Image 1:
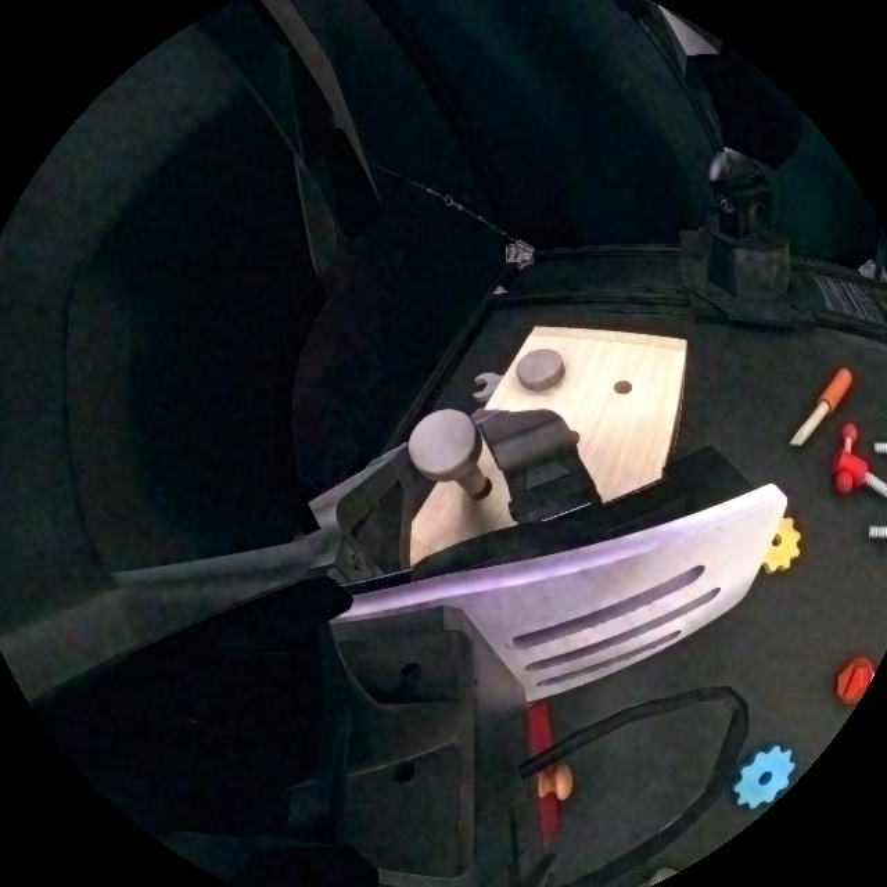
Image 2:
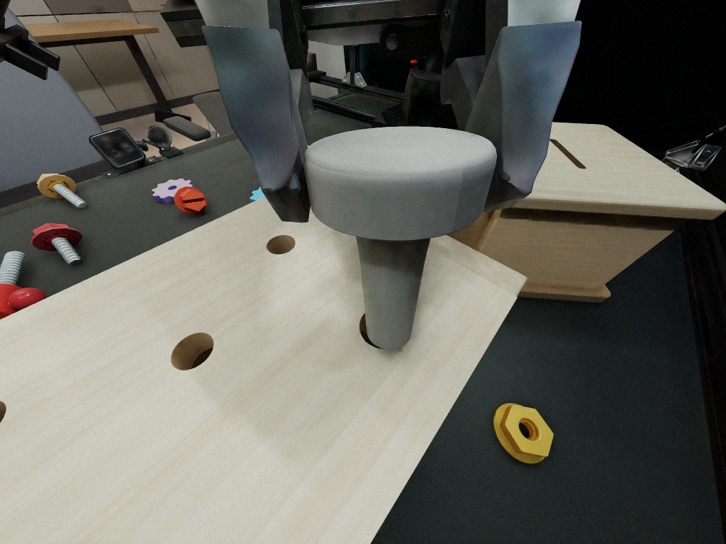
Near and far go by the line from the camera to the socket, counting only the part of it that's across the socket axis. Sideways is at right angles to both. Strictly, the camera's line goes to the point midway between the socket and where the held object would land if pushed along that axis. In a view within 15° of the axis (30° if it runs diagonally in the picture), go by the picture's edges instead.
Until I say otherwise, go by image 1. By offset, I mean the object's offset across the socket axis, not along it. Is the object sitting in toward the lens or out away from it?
out
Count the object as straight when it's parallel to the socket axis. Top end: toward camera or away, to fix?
away
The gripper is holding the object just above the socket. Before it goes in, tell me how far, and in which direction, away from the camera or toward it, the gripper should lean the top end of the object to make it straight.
11.0 degrees, away from the camera
